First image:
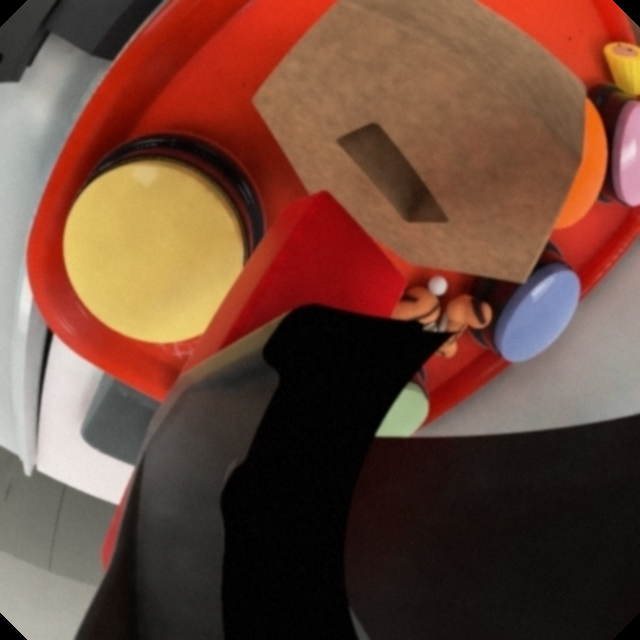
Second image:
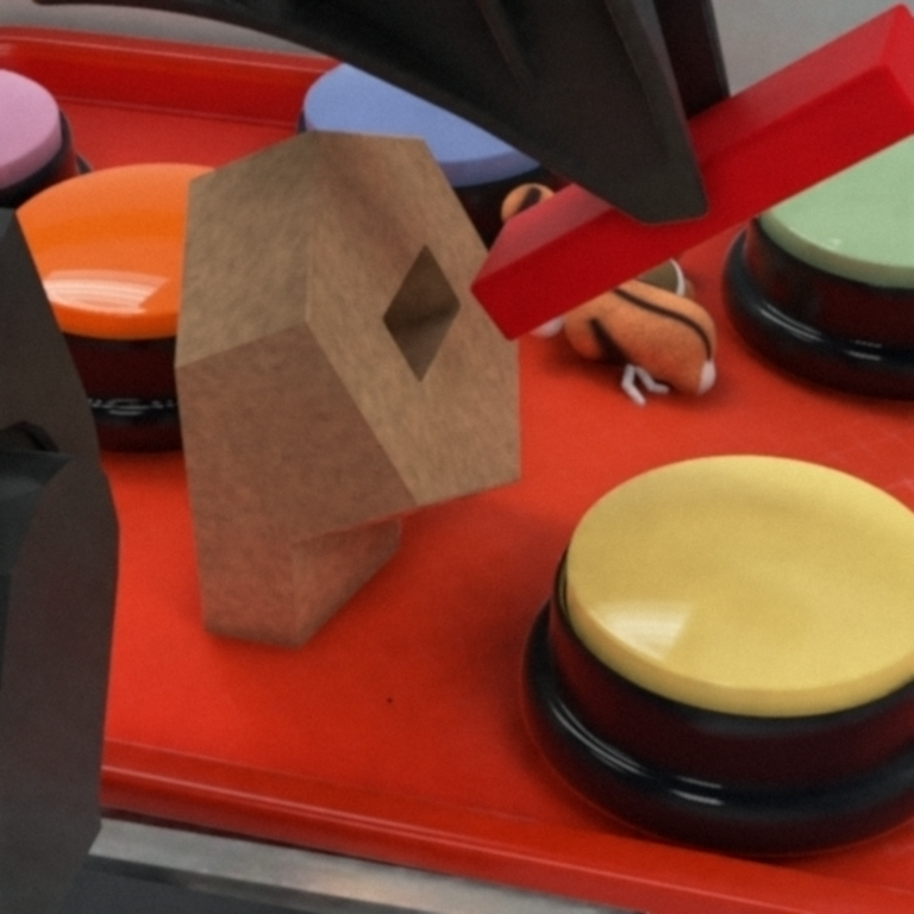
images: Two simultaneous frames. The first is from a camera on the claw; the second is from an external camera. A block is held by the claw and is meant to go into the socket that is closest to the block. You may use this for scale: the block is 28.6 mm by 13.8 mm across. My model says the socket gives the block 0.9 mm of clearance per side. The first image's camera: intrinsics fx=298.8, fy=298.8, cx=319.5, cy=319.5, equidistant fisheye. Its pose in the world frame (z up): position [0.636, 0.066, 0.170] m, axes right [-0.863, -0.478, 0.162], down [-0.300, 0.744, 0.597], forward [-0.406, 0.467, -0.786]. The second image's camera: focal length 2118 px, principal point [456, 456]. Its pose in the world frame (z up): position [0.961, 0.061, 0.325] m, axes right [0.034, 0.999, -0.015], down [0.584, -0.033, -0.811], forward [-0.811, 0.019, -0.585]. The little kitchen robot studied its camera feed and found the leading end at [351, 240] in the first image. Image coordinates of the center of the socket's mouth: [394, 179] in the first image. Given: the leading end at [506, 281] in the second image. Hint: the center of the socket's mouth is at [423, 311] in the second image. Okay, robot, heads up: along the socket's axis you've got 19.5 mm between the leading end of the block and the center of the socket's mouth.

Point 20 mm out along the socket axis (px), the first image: [350, 242]
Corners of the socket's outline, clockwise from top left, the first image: [334, 140], [375, 120], [450, 222], [405, 222]
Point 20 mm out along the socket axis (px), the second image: [509, 281]
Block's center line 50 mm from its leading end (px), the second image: [720, 167]
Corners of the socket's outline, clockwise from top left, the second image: [425, 241], [462, 305], [420, 384], [381, 319]
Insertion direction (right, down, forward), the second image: [-0.84, 0.26, 0.48]
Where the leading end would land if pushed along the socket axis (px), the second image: [422, 310]
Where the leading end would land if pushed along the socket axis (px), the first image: [394, 179]
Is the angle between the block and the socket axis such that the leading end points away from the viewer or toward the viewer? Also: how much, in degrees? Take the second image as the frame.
Away, 3 degrees
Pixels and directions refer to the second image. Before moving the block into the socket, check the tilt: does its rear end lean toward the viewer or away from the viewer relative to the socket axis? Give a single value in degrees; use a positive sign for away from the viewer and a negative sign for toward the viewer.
-3
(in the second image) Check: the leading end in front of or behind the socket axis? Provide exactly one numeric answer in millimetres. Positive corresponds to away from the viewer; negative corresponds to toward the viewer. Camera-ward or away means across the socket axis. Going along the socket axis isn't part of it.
0
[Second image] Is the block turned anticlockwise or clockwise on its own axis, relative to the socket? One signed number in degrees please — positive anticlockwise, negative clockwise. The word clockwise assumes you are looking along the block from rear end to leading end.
-1
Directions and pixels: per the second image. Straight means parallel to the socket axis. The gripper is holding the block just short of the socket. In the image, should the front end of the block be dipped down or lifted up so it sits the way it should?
up
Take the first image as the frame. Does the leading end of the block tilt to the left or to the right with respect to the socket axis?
Left
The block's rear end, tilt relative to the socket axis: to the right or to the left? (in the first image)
Right
